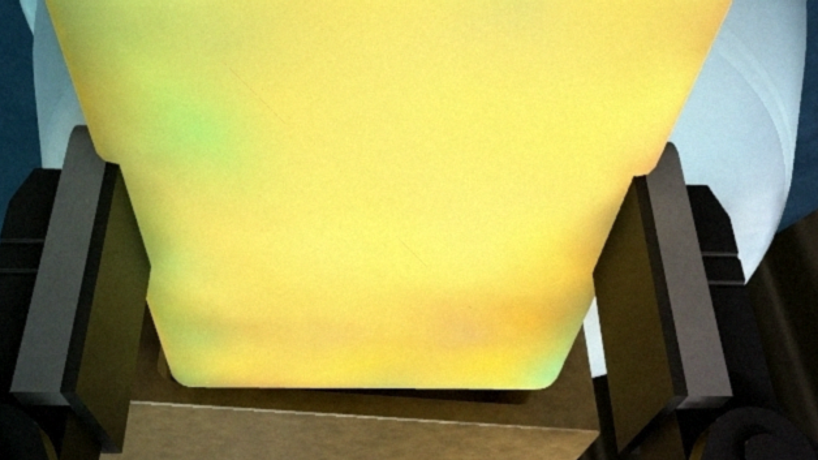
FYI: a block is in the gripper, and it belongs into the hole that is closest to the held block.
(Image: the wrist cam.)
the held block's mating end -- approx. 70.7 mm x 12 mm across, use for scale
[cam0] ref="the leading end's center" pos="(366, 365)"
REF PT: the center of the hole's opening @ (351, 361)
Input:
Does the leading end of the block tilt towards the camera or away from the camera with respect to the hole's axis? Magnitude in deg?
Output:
away, 1.4 degrees
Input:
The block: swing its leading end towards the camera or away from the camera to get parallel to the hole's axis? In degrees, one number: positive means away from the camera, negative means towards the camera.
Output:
-1.4
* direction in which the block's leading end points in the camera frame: [-0.08, 0.60, 0.80]
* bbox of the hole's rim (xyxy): [154, 316, 533, 405]
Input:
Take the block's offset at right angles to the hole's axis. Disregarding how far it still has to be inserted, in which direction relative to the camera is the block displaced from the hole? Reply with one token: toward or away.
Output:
toward
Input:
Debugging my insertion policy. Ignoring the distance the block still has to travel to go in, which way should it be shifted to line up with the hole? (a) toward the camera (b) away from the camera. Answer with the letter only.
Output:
b
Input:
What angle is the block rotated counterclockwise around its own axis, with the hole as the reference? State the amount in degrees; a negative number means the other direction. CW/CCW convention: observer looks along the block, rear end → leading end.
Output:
0.6
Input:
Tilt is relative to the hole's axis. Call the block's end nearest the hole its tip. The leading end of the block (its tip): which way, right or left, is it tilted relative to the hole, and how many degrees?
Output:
Right, 6.3°
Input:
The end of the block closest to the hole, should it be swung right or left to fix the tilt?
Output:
It should be swung left.
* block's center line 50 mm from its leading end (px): (378, 197)
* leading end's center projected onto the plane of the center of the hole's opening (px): (362, 376)
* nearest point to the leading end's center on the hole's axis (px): (355, 349)
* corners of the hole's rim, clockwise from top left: (165, 316), (526, 345), (533, 405), (154, 380)
